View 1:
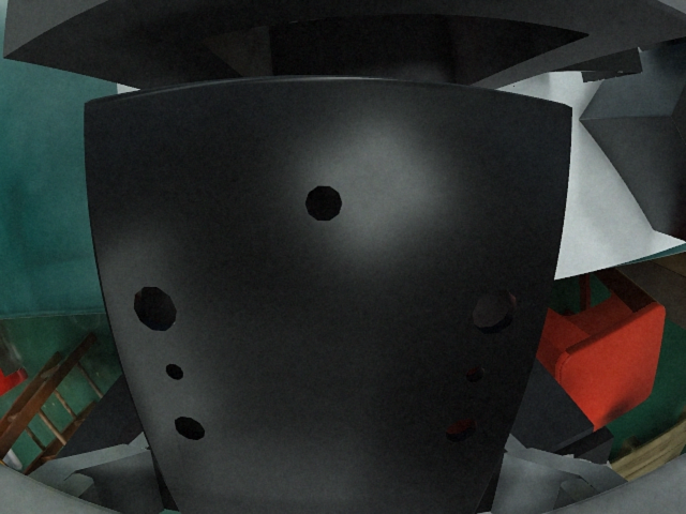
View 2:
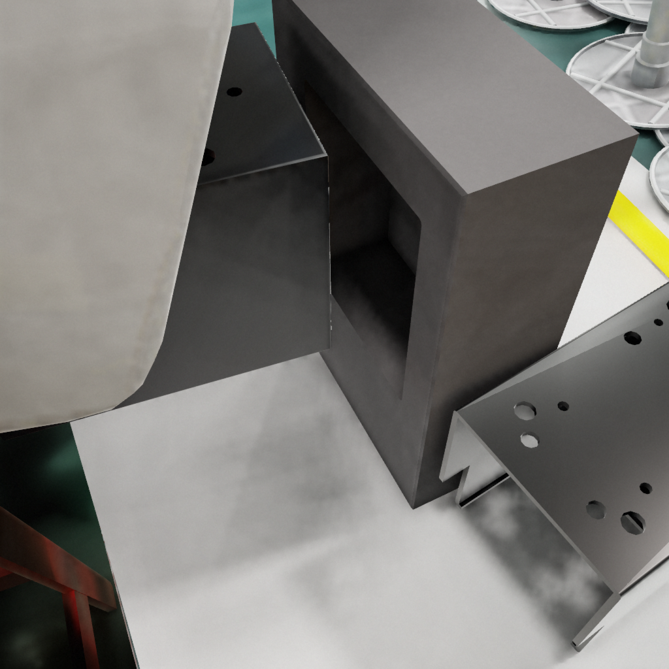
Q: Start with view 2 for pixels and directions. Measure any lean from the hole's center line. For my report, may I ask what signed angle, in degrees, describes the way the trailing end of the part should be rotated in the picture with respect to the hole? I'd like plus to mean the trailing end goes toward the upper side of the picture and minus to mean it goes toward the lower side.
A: -5°

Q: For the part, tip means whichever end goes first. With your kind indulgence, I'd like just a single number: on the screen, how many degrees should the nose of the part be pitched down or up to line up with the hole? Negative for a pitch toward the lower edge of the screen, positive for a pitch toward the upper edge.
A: +5°

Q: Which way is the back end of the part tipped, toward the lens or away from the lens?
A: Away from the lens

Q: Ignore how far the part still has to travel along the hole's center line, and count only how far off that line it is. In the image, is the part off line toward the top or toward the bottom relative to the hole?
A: Toward the top

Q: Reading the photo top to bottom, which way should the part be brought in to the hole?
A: Toward the bottom
